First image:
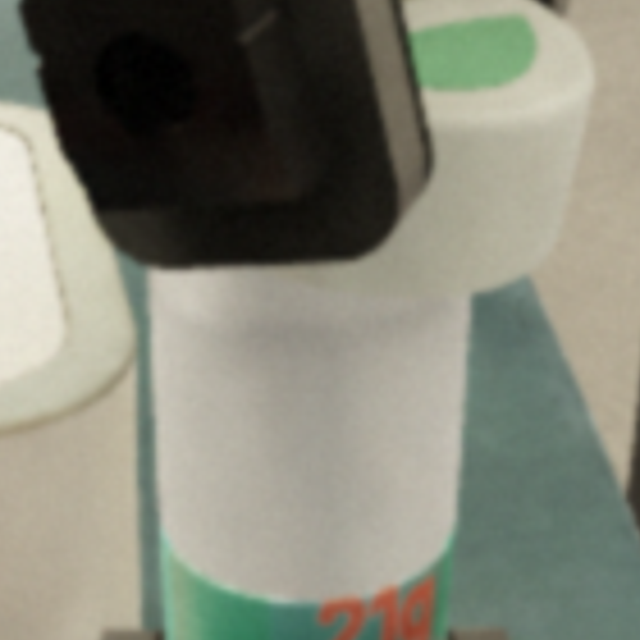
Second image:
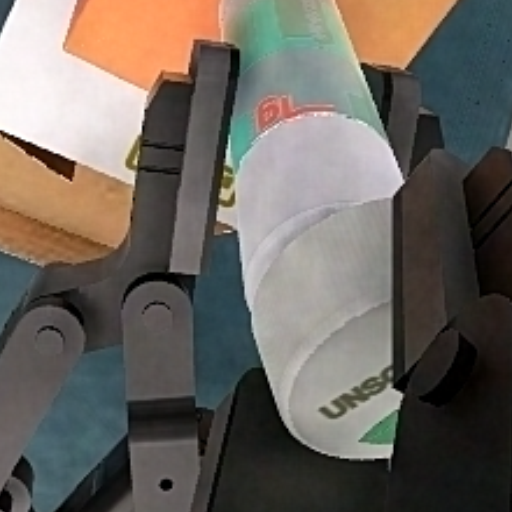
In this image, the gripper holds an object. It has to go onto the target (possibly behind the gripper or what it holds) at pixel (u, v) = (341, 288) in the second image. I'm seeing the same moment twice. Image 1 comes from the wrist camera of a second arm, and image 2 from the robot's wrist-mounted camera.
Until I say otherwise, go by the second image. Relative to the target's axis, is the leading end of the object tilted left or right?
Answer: Left
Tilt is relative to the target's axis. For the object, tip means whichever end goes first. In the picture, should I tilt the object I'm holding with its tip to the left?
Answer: No
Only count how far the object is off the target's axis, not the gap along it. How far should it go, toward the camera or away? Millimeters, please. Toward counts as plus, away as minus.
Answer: -1 mm
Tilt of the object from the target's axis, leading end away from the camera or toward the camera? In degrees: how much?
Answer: Toward, 7°
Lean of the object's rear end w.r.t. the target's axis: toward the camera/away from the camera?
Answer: Away
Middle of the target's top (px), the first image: (309, 250)
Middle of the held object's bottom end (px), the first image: (353, 185)
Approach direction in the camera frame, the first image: [0.01, 0.88, 0.48]
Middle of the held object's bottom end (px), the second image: (377, 296)
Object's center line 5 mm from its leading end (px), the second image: (389, 325)
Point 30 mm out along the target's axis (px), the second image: (382, 470)
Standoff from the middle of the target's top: 4 mm
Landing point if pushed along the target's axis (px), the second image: (371, 275)
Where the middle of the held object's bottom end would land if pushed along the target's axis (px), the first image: (353, 235)
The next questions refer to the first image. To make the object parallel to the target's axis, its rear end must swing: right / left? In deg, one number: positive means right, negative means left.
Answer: -9
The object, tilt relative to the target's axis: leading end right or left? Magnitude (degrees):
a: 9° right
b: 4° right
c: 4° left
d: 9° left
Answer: d
